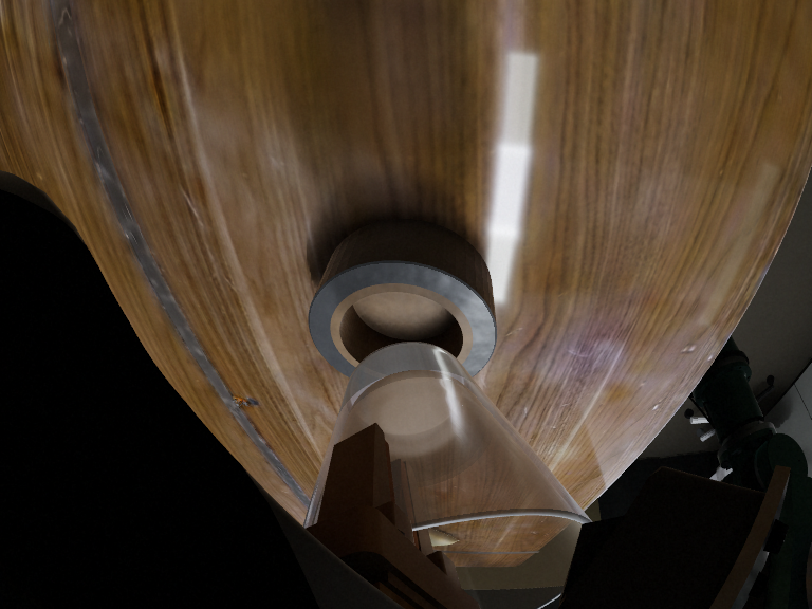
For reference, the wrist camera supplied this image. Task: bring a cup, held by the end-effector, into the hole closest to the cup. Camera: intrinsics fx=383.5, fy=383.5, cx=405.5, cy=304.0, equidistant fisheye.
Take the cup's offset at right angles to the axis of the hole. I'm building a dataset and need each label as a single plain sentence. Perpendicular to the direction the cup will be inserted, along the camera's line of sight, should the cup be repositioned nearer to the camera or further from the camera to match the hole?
It should be repositioned further from the camera.

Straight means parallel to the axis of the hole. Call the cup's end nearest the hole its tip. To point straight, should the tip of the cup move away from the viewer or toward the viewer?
toward

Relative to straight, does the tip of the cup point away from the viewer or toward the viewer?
away

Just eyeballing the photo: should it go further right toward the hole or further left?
It should go further left.

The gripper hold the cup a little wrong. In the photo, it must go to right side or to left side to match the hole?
Left side

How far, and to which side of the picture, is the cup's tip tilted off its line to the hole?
10° to the left
